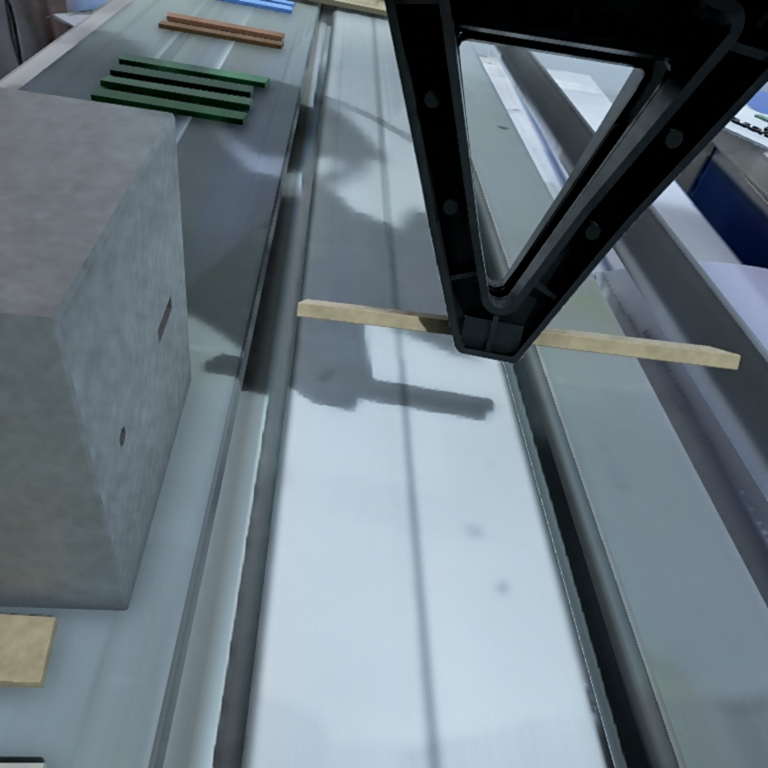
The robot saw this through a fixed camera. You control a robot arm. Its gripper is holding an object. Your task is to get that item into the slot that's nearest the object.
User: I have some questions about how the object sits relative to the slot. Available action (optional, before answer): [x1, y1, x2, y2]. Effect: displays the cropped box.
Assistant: [0, 0, 460, 460]
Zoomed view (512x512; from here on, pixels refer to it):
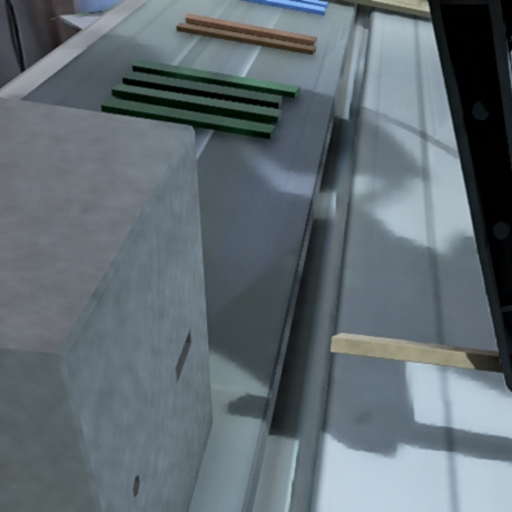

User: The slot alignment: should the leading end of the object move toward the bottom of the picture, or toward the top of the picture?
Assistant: Down

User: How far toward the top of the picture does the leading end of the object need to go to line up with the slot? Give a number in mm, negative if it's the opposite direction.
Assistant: -6

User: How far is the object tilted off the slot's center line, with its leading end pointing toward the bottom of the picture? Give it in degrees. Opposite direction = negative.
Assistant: -1

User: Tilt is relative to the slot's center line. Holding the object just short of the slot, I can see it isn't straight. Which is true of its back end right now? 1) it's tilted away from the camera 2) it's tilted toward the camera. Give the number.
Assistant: 2

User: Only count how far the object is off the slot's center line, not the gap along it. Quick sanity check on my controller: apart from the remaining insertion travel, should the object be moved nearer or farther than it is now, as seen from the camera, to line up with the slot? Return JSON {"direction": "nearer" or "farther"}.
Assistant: {"direction": "farther"}

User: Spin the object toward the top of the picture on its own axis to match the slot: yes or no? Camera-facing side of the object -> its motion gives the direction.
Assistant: No

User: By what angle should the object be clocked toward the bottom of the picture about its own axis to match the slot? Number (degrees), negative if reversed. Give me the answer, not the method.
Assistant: 31

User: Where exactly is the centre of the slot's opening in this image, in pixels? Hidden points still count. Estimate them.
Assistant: (183, 355)

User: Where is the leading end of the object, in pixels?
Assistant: (333, 341)

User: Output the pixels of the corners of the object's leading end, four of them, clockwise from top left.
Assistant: (327, 336), (341, 332), (339, 347), (326, 351)

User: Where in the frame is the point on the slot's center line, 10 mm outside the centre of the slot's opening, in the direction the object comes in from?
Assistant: (235, 360)

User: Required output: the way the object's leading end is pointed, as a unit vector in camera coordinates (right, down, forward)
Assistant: [-0.99, -0.13, 0.08]

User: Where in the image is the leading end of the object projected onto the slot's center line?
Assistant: (331, 370)

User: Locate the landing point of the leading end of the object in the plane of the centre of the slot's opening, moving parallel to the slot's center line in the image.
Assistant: (182, 325)
